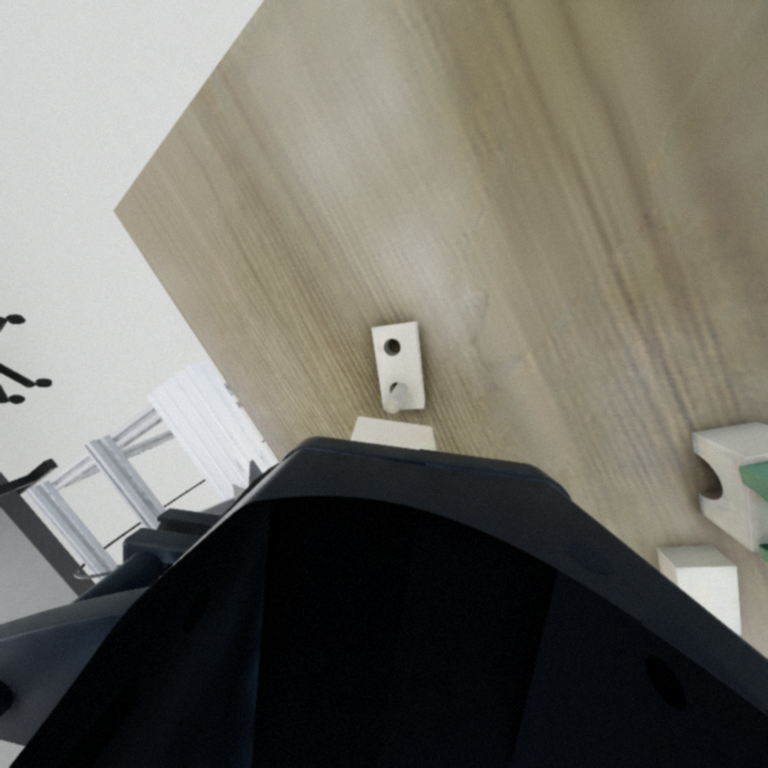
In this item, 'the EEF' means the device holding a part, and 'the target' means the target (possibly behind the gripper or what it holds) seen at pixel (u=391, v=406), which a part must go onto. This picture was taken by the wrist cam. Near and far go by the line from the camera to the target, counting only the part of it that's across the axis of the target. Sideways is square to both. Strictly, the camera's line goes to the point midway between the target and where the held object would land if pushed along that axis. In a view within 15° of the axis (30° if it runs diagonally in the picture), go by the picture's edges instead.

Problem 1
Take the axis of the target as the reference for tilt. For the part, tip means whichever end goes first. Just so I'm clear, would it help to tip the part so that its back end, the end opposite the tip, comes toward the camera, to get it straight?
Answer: Yes
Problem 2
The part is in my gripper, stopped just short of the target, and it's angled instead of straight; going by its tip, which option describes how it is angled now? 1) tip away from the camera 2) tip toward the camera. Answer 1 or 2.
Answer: 2
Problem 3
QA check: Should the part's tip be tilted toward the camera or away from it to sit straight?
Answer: The tip should be tilted 4.5° away from the camera.
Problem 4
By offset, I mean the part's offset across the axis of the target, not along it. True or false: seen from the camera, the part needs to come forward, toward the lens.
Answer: True
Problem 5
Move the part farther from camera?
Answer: No
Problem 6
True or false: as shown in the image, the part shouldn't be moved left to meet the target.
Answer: False
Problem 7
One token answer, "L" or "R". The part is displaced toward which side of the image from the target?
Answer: R
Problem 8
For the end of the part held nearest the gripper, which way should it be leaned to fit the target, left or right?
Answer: left
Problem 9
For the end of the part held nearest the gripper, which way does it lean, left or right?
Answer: right
